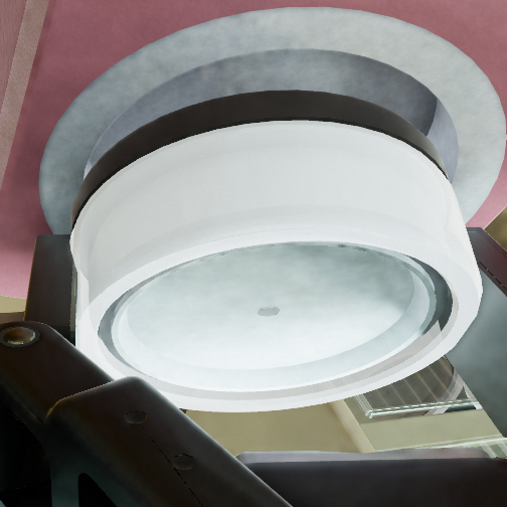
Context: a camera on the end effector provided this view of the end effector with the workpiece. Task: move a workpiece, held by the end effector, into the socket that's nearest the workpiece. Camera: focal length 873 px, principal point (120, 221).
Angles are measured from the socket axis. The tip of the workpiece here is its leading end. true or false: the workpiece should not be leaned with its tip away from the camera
false

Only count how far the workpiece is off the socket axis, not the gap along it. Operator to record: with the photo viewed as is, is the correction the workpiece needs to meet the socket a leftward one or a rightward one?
Rightward

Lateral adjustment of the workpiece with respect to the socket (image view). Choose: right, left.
Right

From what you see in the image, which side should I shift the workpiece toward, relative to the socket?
The right
